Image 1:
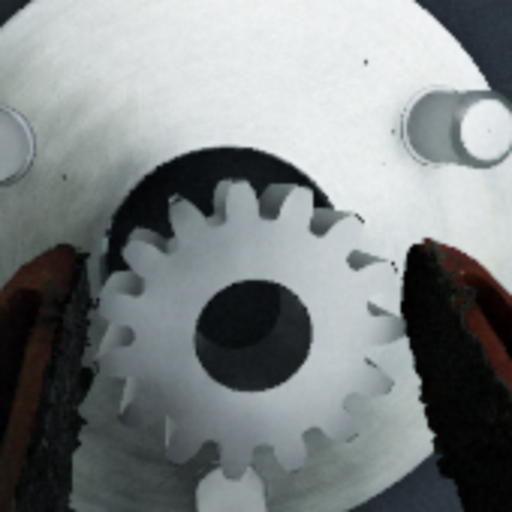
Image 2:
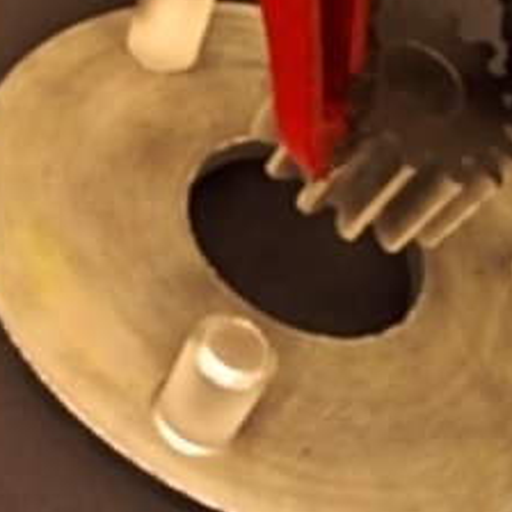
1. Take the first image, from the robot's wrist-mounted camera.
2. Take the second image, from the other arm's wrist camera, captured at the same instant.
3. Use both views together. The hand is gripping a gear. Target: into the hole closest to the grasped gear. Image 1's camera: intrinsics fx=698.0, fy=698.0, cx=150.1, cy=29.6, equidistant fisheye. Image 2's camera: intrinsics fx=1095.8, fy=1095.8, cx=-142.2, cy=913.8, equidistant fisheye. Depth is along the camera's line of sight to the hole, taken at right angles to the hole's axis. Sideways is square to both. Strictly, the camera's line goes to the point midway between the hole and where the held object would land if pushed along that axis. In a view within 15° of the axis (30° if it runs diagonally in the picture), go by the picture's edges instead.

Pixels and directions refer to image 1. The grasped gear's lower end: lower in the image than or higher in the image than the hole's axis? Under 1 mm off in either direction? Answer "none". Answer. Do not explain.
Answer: none
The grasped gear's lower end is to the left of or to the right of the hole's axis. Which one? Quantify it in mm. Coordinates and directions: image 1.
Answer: Left, 0.2 mm
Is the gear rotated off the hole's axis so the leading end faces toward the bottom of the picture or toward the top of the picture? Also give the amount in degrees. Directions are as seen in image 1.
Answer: Down, 7°
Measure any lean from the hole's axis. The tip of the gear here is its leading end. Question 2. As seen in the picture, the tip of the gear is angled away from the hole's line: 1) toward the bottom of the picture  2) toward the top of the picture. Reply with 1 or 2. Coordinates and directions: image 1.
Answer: 1
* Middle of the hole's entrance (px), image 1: x=225, y=269
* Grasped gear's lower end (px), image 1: x=235, y=305
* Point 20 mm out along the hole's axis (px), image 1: x=233, y=295
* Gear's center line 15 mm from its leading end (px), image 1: x=245, y=322
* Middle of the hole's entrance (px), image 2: x=310, y=231
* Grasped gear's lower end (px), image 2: x=361, y=151
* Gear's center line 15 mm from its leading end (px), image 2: x=395, y=108
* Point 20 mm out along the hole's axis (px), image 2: x=344, y=173
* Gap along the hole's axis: 27.9 mm
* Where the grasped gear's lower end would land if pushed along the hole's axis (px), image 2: x=312, y=233
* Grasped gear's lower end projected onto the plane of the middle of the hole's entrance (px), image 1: x=225, y=266
